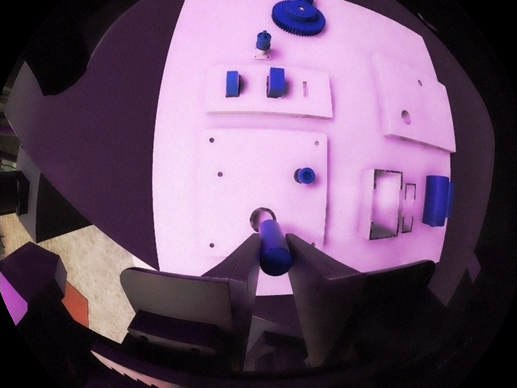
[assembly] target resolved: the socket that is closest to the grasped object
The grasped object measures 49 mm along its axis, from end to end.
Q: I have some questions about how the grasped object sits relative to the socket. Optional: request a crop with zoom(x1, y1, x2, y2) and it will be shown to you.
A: zoom(210, 190, 310, 290)
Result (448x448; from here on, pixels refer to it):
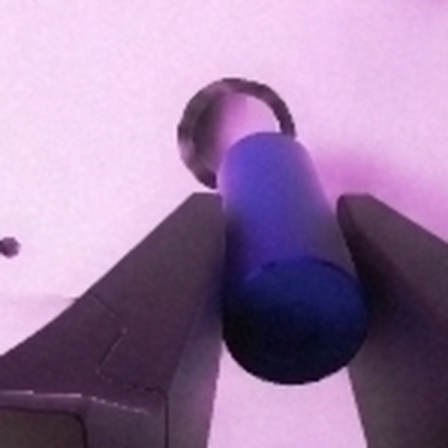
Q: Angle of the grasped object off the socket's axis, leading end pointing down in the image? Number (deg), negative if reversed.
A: -3
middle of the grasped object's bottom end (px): (266, 177)
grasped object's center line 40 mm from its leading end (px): (289, 288)
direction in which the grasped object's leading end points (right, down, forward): [-0.01, -0.13, 0.99]
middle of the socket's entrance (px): (237, 137)
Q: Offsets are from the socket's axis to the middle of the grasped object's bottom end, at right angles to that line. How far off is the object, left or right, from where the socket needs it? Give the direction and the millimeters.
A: 2.7 mm right
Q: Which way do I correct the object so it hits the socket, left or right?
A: left
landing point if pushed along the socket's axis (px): (251, 141)
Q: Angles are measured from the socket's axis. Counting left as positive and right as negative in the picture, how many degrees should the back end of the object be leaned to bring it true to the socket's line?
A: -3°
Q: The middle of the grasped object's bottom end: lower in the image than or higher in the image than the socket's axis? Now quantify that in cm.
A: lower, 0.08 cm
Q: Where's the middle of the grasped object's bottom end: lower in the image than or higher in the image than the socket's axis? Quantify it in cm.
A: lower, 0.08 cm
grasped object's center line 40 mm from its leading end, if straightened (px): (305, 268)
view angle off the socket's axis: 13°
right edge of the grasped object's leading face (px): (315, 177)
